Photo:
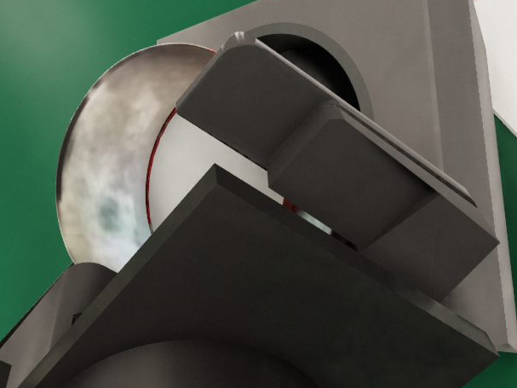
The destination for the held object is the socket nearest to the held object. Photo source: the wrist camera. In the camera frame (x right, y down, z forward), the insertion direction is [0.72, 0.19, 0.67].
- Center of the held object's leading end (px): (232, 184)
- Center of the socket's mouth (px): (259, 147)
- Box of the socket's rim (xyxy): [180, 34, 363, 268]
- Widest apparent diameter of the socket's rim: 237 px
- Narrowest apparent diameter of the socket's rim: 180 px
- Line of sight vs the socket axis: 42 deg
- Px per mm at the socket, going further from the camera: 2.1
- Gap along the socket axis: 6.6 mm
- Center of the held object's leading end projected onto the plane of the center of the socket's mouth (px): (245, 186)
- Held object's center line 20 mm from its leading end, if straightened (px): (191, 178)
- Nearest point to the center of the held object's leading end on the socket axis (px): (247, 144)
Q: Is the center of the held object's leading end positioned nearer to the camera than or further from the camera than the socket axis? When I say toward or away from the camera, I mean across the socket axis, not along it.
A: Further
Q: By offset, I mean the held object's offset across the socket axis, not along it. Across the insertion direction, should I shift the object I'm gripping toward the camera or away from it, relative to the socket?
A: I should shift it toward the camera.
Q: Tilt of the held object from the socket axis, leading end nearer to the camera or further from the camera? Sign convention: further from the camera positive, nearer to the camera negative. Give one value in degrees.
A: 6
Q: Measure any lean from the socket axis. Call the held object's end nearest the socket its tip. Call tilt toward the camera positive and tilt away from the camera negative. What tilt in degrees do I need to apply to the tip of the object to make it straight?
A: +6°
